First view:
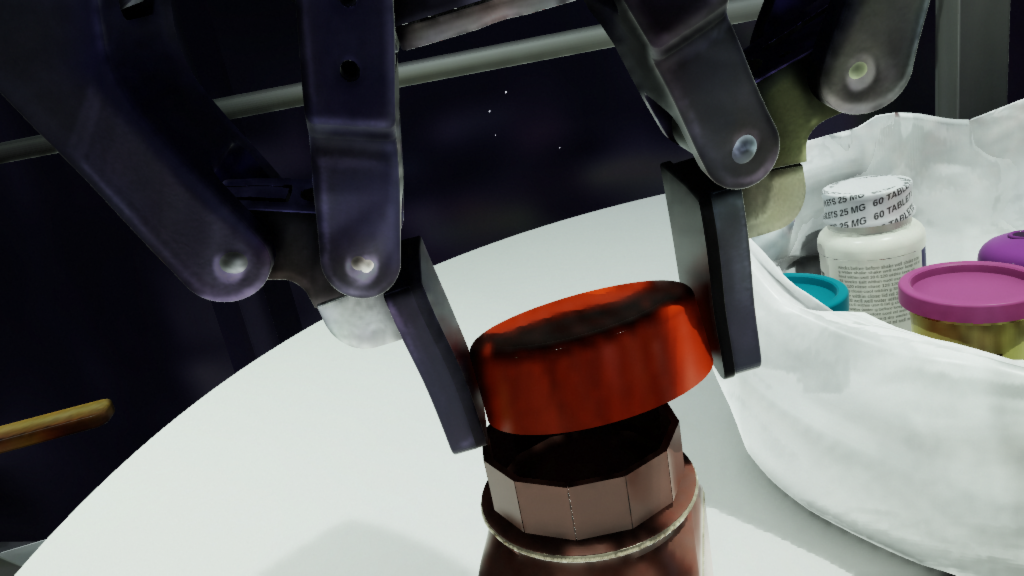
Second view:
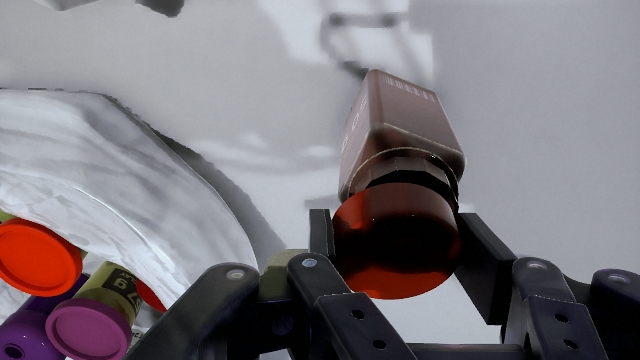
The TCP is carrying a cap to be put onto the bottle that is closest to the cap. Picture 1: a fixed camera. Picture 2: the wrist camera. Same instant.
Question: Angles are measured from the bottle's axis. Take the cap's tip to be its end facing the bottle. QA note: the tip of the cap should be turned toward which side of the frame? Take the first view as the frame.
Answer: Left

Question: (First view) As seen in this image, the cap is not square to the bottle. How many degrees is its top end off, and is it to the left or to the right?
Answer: 6 degrees, to the left

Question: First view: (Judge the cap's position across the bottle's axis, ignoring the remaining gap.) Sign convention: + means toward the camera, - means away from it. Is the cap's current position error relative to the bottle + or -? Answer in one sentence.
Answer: The error is -.

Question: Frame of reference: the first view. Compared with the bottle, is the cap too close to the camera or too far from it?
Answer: Too far

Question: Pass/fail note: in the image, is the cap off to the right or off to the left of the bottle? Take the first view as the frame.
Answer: Off to the right

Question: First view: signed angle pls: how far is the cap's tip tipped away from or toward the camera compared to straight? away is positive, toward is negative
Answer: -9°

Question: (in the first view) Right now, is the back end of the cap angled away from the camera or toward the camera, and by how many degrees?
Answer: Away from the camera, 9 degrees

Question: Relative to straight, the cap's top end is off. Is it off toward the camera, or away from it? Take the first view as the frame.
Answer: away
